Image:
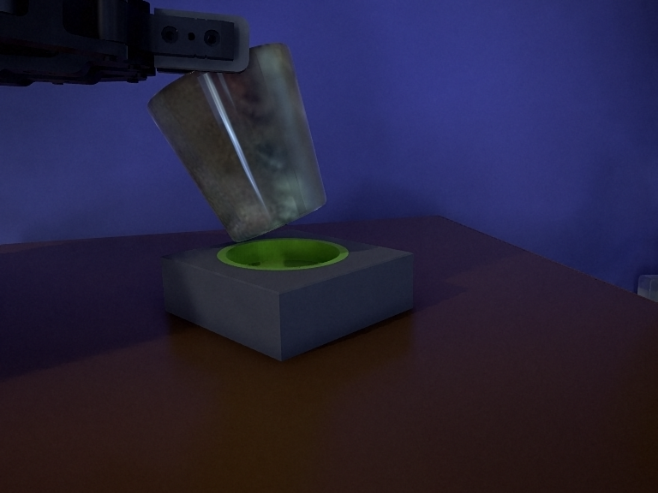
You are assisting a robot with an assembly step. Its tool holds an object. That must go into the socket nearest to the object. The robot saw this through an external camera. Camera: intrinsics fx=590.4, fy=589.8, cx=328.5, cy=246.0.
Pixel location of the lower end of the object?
[281, 223]
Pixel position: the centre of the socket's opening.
[282, 252]
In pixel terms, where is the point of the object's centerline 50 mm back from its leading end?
[239, 129]
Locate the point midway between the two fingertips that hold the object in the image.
[229, 47]
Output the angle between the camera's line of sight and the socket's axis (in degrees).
76°
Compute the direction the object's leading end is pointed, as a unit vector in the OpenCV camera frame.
[0.40, 0.91, 0.13]
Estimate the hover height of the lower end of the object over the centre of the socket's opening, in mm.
15.4 mm
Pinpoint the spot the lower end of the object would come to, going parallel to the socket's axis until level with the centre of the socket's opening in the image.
[282, 253]
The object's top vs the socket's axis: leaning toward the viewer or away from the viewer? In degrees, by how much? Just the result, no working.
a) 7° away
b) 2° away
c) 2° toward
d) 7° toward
a
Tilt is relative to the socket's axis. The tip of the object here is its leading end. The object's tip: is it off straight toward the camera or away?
Toward, by 7°.
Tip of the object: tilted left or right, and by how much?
Right by 22°
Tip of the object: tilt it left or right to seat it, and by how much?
Left by 22°
